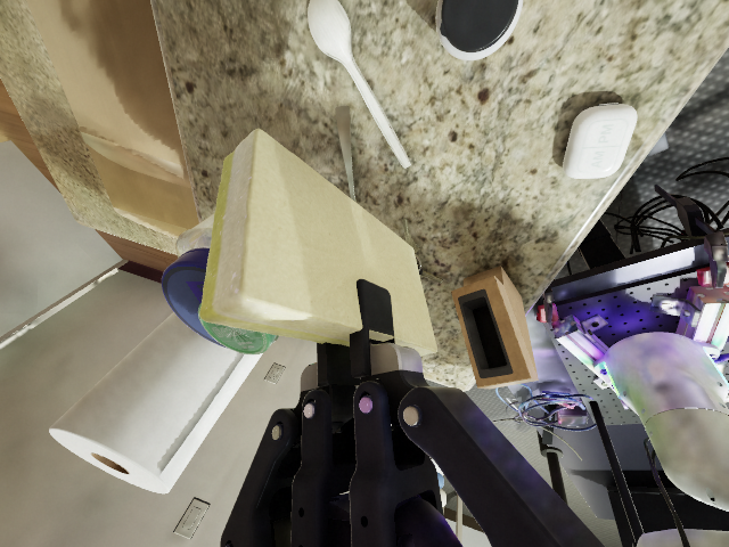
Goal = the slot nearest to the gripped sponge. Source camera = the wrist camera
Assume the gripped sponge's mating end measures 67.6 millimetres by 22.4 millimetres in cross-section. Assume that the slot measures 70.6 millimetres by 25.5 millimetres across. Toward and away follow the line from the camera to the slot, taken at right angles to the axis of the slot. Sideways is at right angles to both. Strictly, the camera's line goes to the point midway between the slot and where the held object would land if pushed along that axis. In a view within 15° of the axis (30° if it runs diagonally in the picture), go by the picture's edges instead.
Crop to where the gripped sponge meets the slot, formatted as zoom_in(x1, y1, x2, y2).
zoom_in(170, 120, 570, 520)
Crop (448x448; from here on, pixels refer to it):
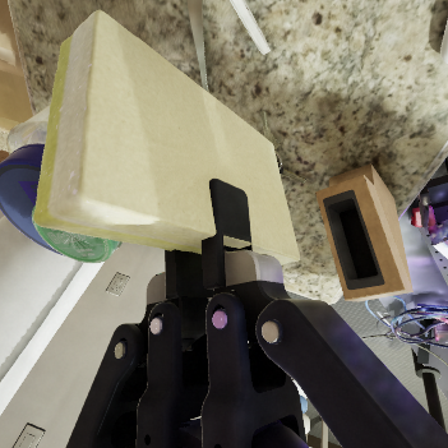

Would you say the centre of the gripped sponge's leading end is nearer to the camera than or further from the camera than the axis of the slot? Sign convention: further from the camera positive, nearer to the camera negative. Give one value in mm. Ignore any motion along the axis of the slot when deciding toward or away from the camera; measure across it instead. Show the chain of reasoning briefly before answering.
Leading end at (268, 203), slot at (350, 238)
Gap along the axis ≈ 157.3 mm
Pushed straight in, it lands at (355, 246)
Its miss has a component of 8.2 px nearer to the camera
Scale that way ≈ 1.18 px/mm
Offset = 8.2 / 1.18 = 6.9 mm
Answer: -6.9

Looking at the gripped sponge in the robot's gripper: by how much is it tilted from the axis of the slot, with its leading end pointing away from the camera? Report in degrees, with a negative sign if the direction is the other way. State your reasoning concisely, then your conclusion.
If it were straight, the gripped sponge would be seen about 32° from end-on
It's seen about 33° from end-on
Its back end leans 33 - 32 = 1° further from the camera, so its leading end points nearer to the camera
Answer: -1

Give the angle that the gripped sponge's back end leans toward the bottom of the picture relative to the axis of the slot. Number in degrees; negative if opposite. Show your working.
Leading end at (268, 203)
50 mm back along its center line: (210, 174)
If it were straight, that would be at (211, 175)
The difference has a component of 0.6 px toward the top of the picture
At about 2.35 px/mm, that's 0.6 / 2.35 = 0.3 mm
Its back end leans asin(0.3 / 50) = 0° that way
Answer: 0
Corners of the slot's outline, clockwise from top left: (326, 205), (352, 197), (378, 275), (348, 281)
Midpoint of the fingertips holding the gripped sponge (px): (205, 195)
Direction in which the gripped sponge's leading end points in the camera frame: [0.60, 0.32, 0.73]
